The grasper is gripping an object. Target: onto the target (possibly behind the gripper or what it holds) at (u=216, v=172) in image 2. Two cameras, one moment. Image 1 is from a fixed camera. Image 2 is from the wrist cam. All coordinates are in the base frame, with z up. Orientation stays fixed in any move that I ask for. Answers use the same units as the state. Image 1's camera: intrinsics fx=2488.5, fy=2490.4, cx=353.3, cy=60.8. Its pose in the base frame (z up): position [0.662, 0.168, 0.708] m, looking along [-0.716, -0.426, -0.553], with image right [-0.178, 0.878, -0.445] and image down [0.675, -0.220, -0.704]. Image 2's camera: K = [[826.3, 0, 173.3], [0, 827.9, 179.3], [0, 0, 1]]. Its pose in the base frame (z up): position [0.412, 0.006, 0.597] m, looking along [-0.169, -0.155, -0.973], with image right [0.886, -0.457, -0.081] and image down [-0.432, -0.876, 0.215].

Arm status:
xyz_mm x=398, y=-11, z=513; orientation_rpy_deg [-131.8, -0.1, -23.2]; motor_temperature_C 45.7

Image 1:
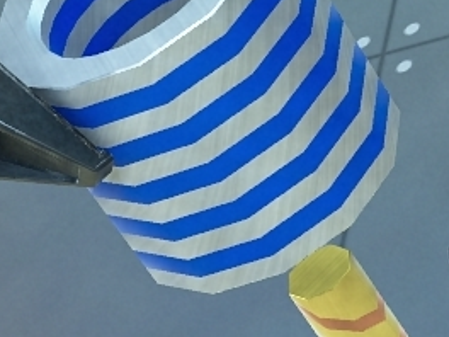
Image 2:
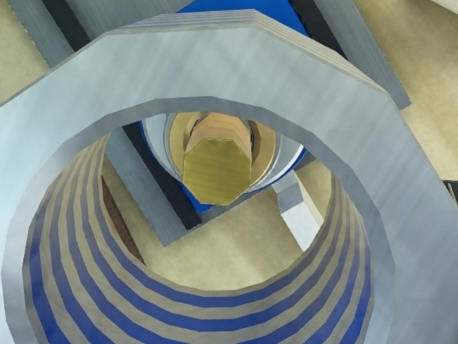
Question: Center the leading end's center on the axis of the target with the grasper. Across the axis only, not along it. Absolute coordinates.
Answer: x=396, y=-14, z=513
